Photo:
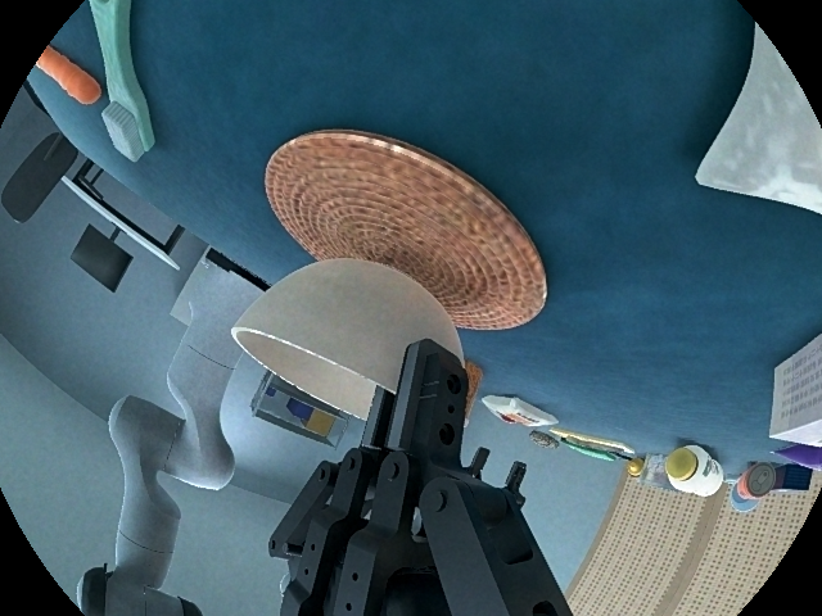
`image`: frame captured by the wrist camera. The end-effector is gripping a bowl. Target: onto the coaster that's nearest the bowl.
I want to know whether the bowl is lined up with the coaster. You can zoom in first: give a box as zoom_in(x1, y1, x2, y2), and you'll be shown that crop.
zoom_in(100, 80, 590, 570)
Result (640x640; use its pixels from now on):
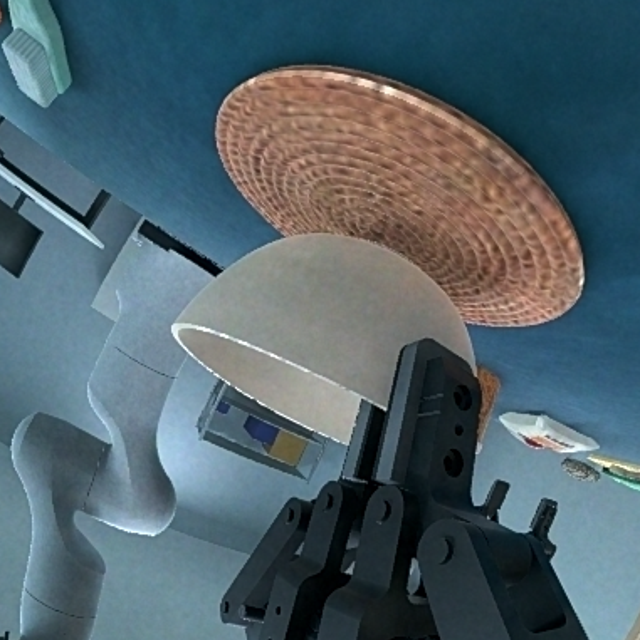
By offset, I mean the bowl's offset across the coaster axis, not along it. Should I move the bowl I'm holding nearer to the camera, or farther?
I should move it nearer.
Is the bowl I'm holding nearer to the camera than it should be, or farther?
It's farther than it should be.
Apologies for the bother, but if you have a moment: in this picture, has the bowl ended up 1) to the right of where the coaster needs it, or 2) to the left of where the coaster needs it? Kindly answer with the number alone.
1
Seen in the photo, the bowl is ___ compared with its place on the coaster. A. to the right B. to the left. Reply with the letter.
A
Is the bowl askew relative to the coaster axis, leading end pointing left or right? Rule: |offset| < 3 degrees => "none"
none
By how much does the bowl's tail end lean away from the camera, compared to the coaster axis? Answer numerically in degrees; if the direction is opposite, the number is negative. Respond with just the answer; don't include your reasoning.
-11.8
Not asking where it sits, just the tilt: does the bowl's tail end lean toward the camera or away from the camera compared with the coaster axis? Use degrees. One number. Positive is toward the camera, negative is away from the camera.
11.8
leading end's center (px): [376, 278]
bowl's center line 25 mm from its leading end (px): [353, 327]
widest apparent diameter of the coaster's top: 403 px
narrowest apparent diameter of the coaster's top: 185 px
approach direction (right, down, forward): [0.41, -0.87, 0.29]
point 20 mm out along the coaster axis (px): [358, 278]
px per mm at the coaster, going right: 2.4
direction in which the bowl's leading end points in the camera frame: [0.35, -0.81, 0.48]
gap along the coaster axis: 12.3 mm
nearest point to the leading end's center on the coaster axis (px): [366, 262]
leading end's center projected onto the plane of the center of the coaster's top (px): [388, 254]
